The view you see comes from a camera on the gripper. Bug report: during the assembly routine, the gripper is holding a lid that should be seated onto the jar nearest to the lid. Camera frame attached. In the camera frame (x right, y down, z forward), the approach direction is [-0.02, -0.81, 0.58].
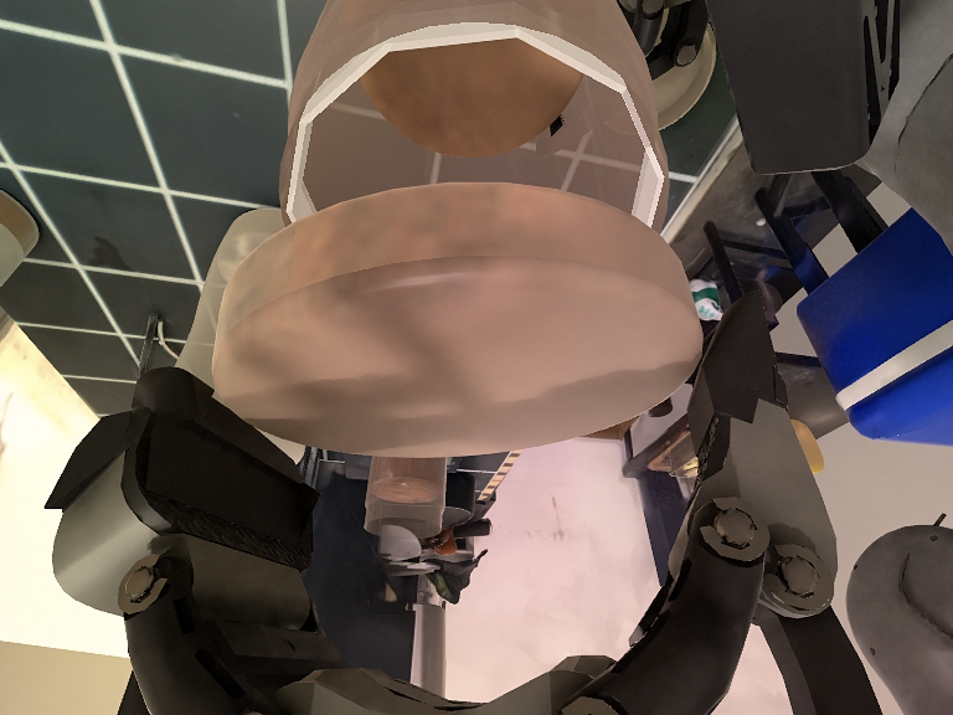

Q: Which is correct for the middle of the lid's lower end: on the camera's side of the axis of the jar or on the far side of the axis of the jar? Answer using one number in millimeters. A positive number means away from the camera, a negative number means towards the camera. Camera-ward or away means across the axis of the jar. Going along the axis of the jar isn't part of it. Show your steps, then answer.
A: Leading end at (460, 338), jar at (477, 235)
Gap along the axis ≈ 29.2 mm
Pushed straight on, it lands at (460, 259)
Its miss has a component of 23.5 px away from the camera
Scale that way ≈ 2.75 px/mm
Offset = 23.5 / 2.75 = 8.5 mm
So: +8.5
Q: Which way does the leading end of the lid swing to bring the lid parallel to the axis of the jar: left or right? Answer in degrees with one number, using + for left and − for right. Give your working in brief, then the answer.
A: Leading end at (460, 338)
10 mm back along its center line: (463, 375)
If it were straight, that would be at (460, 371)
The difference has a component of 2.5 px right
At about 4.14 px/mm, that's 2.5 / 4.14 = 0.6 mm
Its rear end leans asin(0.6 / 10) = 3° that way, so its leading end points left
So: -3
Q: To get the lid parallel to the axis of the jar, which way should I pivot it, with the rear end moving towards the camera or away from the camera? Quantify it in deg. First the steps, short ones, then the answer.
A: Leading end at (460, 338)
10 mm back along its center line: (463, 375)
If it were straight, that would be at (460, 371)
The difference has a component of 4.1 px away from the camera
At about 2.29 px/mm, that's 4.1 / 2.29 = 1.8 mm
Its rear end leans asin(1.8 / 10) = 10° that way, so its leading end points towards the camera
So: Towards, 10°
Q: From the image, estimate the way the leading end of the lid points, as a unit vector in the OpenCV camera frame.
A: [-0.08, -0.90, 0.42]
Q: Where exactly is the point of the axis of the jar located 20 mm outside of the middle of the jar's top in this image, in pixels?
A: (478, 288)
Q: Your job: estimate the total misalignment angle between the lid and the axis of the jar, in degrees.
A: 11°
